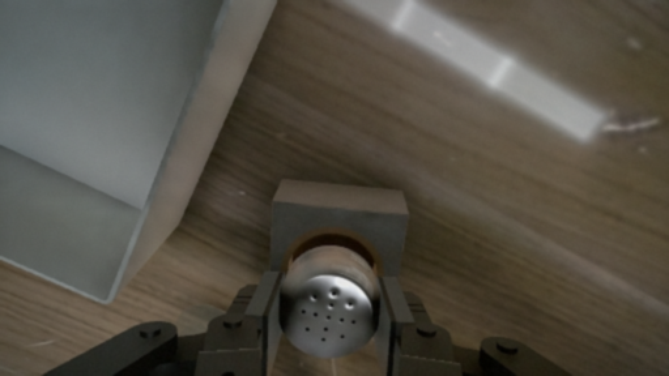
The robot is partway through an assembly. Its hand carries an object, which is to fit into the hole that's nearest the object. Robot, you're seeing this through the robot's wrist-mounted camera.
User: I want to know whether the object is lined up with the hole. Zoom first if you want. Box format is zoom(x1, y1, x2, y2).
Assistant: zoom(220, 150, 420, 350)
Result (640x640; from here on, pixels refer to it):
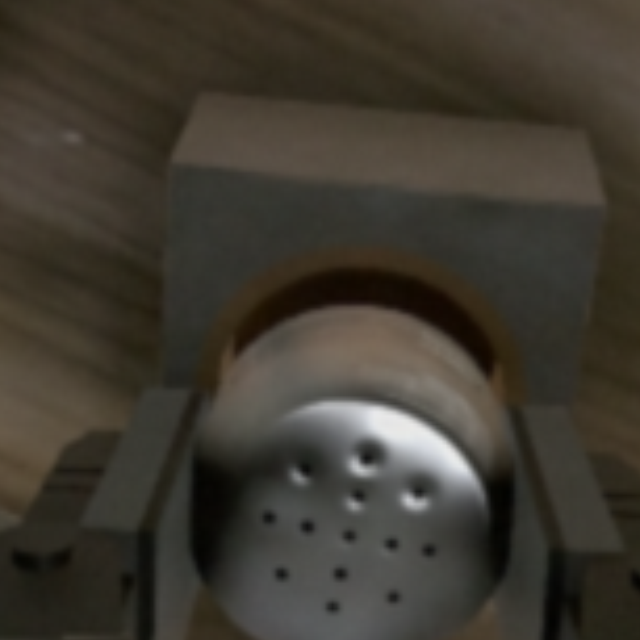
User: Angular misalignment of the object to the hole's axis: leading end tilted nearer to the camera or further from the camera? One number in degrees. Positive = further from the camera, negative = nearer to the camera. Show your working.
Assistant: Leading end at (354, 447)
20 mm back along its center line: (349, 533)
If it were straight, that would be at (344, 563)
The difference has a component of 28.0 px nearer to the camera
At about 8.35 px/mm, that's 28.0 / 8.35 = 3.4 mm
Its rear end leans asin(3.4 / 20) = 10° that way, so its leading end points further from the camera
Final answer: 10
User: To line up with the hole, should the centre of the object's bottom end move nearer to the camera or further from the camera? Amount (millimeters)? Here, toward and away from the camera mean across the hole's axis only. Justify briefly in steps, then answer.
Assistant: Leading end at (354, 447), hole at (360, 393)
Gap along the axis ≈ 17.0 mm
Pushed straight in, it lands at (361, 368)
Its miss has a component of 25.6 px nearer to the camera
Scale that way ≈ 6.98 px/mm
Offset = 25.6 / 6.98 = 3.7 mm
Final answer: 3.7 mm further
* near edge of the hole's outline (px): (371, 267)
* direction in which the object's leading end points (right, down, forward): [0.02, -0.20, 0.98]
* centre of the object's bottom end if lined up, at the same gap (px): (353, 474)
